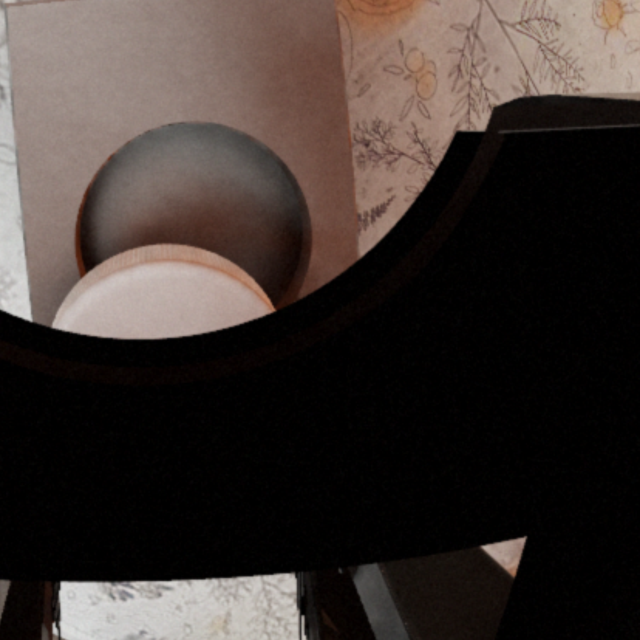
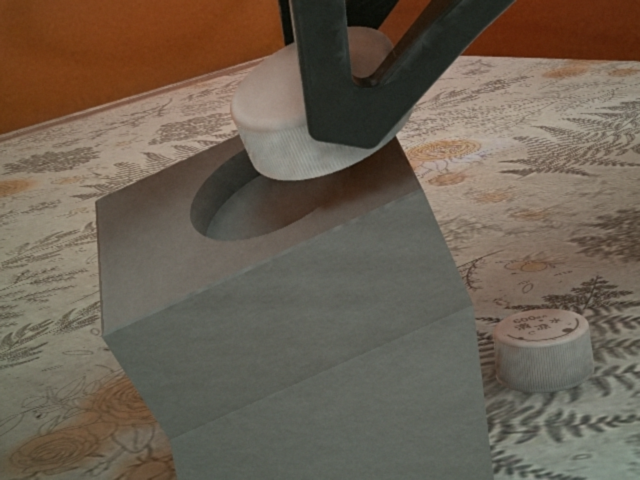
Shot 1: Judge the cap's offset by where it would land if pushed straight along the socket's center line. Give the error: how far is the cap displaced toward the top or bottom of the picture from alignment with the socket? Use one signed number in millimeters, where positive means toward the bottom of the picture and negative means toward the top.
+18.9 mm
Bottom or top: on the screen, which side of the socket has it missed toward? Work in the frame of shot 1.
bottom
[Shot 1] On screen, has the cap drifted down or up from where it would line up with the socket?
Down
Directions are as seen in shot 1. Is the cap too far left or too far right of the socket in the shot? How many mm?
Left, 4.9 mm
